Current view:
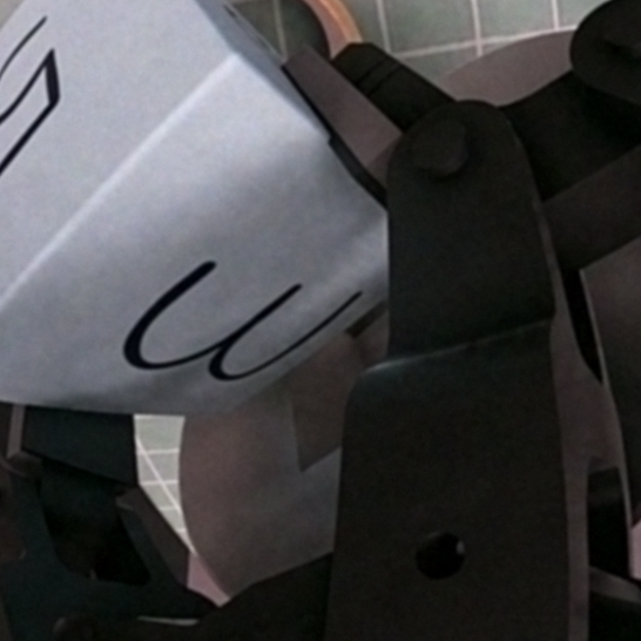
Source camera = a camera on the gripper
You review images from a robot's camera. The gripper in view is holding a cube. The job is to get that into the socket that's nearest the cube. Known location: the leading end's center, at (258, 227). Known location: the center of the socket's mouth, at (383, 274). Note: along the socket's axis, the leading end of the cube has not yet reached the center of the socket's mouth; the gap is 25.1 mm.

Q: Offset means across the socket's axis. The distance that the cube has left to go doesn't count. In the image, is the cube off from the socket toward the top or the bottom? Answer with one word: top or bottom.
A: bottom
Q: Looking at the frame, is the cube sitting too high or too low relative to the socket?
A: Too low
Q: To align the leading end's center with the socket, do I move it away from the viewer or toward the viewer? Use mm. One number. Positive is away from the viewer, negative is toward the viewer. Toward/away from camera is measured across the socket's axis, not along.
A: -19
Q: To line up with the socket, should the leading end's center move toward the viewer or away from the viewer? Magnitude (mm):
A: 19 mm toward
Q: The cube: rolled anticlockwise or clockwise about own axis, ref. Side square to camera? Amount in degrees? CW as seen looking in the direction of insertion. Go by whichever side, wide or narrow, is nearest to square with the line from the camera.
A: 27 deg clockwise
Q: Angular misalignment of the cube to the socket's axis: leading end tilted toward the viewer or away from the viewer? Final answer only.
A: Away
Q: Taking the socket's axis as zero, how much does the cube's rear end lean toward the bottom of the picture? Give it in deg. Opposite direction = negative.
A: 6
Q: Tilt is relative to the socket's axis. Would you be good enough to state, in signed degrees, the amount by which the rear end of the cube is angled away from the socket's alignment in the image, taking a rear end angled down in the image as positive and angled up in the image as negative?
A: +6°
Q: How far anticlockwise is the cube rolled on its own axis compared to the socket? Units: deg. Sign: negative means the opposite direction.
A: -1
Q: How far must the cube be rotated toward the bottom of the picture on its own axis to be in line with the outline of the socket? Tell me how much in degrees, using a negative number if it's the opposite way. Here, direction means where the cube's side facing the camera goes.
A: -1
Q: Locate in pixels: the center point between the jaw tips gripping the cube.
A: (187, 226)
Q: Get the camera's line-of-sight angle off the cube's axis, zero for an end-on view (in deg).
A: 40
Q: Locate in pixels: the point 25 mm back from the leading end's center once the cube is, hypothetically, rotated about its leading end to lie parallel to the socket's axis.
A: (179, 163)
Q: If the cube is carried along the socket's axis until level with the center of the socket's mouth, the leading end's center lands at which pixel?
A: (329, 282)
